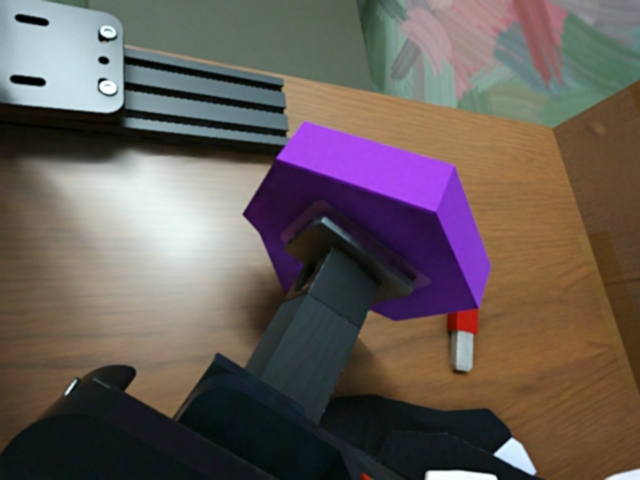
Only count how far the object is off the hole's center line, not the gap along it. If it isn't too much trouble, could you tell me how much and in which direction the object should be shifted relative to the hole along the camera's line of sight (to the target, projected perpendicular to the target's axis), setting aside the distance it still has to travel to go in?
5.0 mm away from the camera
